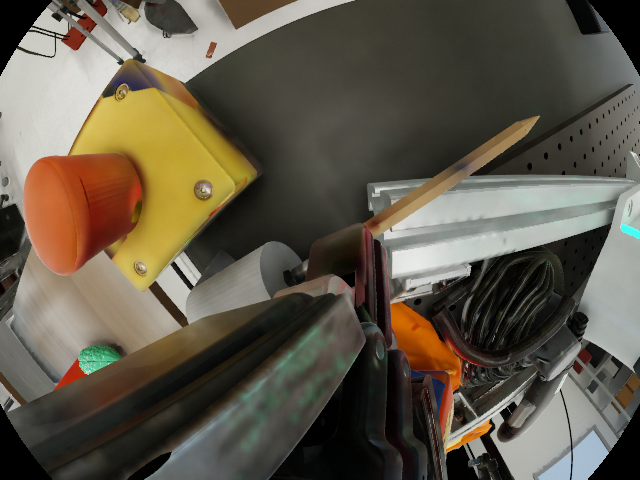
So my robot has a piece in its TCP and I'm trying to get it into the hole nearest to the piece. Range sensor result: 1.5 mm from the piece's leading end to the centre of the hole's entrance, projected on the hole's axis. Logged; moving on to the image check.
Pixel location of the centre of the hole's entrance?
(289, 279)
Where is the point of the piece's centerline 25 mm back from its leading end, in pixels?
(350, 243)
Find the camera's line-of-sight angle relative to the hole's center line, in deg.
58
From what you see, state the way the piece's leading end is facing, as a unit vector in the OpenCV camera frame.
[-0.81, 0.53, 0.23]
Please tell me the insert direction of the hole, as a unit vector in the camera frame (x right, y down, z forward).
[-0.82, 0.44, 0.37]
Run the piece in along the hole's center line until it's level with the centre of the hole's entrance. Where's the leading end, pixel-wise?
(292, 278)
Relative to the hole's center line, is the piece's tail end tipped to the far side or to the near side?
Far side
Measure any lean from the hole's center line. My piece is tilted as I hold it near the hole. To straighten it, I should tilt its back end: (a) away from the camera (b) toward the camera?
b
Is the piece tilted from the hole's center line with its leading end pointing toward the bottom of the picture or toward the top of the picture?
Down
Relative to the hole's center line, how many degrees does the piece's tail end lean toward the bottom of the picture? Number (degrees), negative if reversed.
-6
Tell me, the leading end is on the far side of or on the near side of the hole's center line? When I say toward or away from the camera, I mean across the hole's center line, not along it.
Far side
